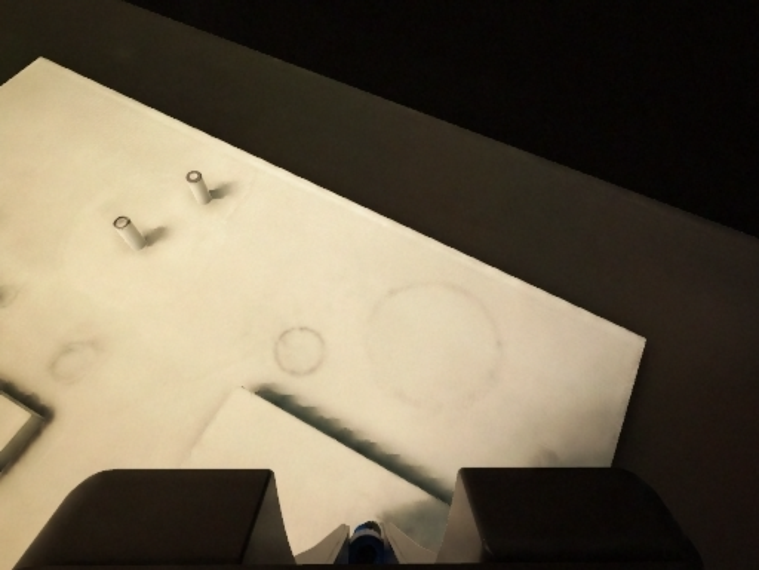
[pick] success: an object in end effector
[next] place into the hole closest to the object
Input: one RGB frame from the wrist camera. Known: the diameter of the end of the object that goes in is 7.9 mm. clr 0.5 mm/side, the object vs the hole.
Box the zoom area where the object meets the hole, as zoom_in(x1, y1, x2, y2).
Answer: zoom_in(270, 420, 420, 570)
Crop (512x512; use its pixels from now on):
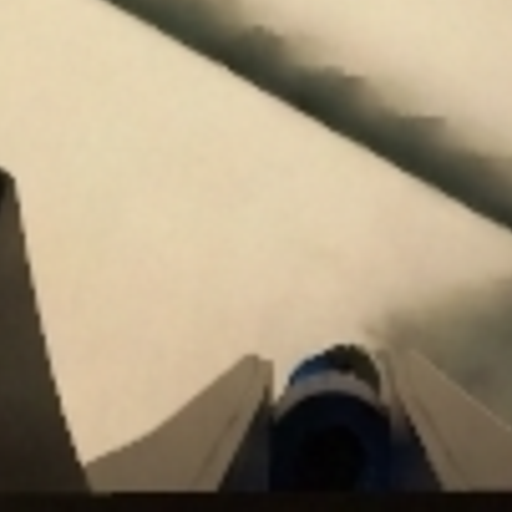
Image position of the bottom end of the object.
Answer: (322, 394)
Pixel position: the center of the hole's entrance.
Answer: (346, 391)
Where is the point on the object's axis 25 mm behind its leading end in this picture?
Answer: (330, 460)
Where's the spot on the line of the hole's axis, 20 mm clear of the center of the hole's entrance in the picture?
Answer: (352, 397)
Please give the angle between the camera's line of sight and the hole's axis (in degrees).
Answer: 2.1 deg
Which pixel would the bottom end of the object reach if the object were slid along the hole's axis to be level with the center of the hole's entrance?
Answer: (322, 394)
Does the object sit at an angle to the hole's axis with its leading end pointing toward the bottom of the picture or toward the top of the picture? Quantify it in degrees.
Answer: up, 10.5 deg
